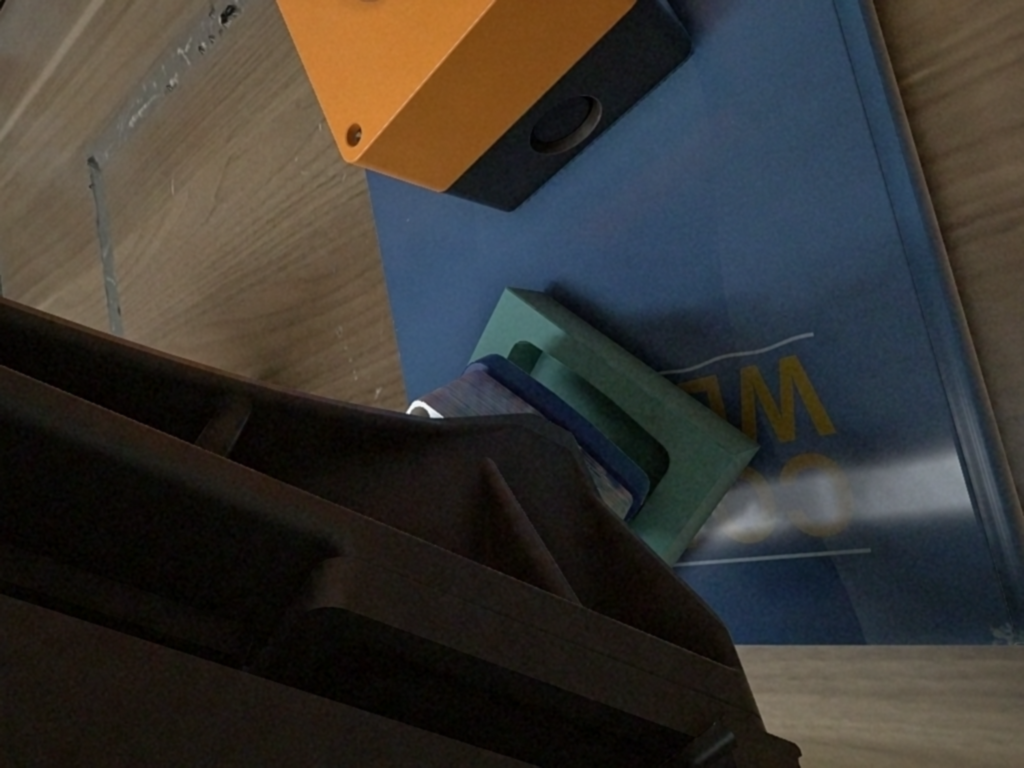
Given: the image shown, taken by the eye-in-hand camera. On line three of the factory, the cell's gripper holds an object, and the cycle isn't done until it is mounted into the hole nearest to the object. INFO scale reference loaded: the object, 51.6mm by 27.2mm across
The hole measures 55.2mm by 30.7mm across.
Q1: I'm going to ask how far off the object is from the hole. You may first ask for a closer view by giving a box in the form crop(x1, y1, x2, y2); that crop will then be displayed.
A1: crop(460, 280, 820, 640)
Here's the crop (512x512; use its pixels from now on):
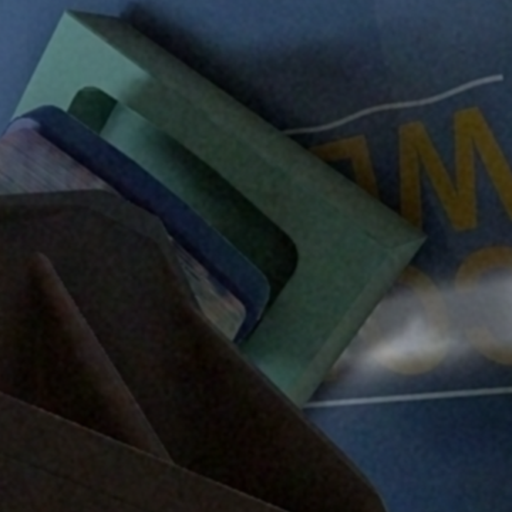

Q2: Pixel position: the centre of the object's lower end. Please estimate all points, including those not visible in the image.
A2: (123, 236)

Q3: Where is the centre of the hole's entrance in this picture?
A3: (151, 219)

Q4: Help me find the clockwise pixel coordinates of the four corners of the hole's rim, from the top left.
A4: (87, 71), (312, 245), (221, 381), (21, 198)

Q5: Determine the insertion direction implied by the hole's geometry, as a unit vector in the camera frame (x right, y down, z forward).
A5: [0.60, -0.03, 0.80]

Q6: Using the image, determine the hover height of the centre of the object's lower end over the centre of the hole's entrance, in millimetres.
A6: 10.2

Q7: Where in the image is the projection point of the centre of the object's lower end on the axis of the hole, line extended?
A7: (120, 224)

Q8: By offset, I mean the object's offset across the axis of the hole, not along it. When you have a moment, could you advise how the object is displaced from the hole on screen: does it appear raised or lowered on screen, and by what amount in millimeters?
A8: Lowered, 2.2 mm

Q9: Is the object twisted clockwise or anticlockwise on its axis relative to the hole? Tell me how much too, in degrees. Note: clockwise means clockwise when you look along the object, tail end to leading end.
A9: 8° clockwise

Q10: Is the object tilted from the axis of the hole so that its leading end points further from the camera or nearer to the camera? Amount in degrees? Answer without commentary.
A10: 11° further

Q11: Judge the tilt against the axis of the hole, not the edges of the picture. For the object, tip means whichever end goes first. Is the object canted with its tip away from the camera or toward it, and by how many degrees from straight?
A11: Tip away from the camera, 11°

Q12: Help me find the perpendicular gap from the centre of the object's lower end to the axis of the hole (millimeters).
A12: 2.2
